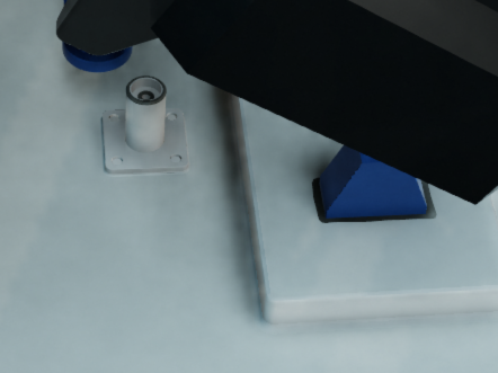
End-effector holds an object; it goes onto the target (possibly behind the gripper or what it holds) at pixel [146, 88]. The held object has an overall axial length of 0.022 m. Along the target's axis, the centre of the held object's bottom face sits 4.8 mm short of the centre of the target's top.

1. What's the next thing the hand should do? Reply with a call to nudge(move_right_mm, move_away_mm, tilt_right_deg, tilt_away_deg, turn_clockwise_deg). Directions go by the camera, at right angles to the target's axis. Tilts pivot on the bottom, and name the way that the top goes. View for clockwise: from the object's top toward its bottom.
nudge(10.2, -6.6, 0, 0, 0)
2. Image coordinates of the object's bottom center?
[97, 49]
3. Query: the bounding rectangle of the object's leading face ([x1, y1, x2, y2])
[62, 25, 132, 74]
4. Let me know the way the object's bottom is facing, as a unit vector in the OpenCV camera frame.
[-0.11, 0.71, 0.70]
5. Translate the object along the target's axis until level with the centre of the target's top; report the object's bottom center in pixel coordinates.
[97, 65]
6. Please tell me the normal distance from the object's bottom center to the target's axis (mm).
12.1 mm
